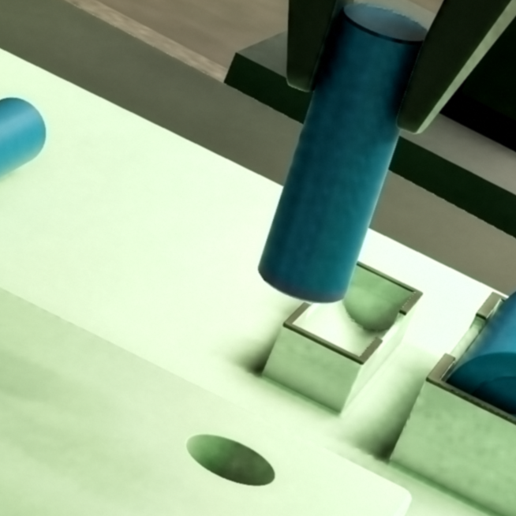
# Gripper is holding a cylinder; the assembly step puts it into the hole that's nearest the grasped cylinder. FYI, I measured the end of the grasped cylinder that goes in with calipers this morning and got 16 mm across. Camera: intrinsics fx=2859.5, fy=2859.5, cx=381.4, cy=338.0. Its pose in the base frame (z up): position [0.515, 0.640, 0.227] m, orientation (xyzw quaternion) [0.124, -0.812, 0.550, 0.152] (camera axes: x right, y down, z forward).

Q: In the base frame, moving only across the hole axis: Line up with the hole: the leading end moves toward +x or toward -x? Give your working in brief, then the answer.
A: Move to the right ≈ 0.9 mm, along [-1.00, 0.08, 0.00]
Move away from the viewer ≈ 1.9 mm, along [-0.08, -1.00, 0.00]
x: 0.9 × -1.0 + 1.9 × -0.08 = -1.1 mm
Answer: -x

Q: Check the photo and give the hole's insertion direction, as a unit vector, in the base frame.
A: [0.00, 0.00, -1.00]

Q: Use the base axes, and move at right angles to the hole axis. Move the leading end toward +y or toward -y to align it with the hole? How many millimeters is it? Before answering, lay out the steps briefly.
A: Move to the right ≈ 0.9 mm, along [-1.00, 0.08, 0.00]
Move away from the viewer ≈ 1.9 mm, along [-0.08, -1.00, 0.00]
y: 0.9 × 0.08 + 1.9 × -1.0 = -1.8 mm
Answer: -y, 1.8 mm

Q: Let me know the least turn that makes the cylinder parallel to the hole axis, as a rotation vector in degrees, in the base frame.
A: [2, -5, 0]

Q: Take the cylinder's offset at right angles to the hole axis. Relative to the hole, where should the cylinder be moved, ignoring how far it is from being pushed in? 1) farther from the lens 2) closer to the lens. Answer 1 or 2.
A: 1

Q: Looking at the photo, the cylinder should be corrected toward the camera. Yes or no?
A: No

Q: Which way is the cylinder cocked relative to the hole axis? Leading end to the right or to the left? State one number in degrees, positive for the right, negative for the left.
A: 5

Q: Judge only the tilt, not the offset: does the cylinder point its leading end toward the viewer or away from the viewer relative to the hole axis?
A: away

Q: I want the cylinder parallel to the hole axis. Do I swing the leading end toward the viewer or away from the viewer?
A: toward

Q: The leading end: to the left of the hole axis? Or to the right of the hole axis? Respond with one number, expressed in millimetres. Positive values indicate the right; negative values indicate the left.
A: -0.9

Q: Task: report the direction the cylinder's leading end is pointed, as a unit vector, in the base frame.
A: [-0.09, -0.03, -1.00]

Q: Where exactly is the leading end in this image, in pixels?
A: (301, 282)

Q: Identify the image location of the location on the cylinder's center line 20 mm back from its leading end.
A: (335, 179)

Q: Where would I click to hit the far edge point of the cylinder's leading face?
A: (308, 266)

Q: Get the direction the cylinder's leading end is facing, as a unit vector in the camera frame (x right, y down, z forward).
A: [-0.30, 0.87, 0.39]

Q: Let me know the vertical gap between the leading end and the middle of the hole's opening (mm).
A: 36.7 mm

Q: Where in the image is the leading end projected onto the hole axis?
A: (307, 281)

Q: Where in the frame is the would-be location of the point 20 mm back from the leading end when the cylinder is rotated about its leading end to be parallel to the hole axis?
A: (344, 182)

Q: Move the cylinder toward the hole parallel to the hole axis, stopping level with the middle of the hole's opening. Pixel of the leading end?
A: (224, 461)
